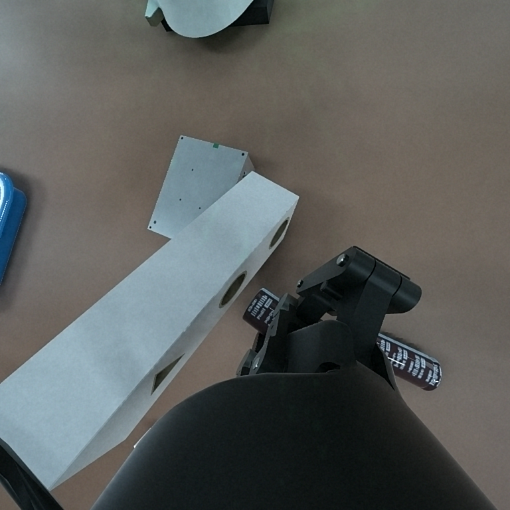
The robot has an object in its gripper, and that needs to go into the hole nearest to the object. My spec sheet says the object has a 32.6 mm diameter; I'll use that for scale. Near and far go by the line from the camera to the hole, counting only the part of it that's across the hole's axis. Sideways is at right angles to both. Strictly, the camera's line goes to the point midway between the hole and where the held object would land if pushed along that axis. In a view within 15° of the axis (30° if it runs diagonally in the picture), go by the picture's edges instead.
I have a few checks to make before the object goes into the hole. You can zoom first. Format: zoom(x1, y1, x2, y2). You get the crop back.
zoom(200, 250, 300, 350)
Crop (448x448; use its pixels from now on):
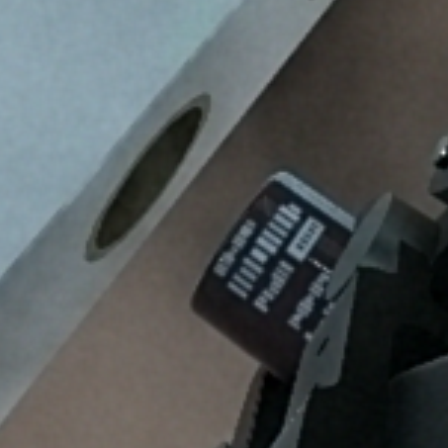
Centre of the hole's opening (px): (151, 177)
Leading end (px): (235, 237)
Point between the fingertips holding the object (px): (359, 320)
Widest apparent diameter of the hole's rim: 174 px
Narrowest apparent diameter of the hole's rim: 36 px
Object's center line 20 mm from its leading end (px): (319, 298)
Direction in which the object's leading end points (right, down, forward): [-0.82, -0.53, 0.23]
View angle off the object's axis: 84°
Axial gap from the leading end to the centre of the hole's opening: 20.2 mm
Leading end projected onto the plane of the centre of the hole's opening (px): (154, 178)
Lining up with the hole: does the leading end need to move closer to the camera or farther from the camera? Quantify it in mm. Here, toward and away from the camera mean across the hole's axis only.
Can't tell exactly from this view: somewhere between 13.0 mm closer and 1.0 mm closer. A closer look or another angle would help.
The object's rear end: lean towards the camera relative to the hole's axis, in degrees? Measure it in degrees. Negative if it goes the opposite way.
1
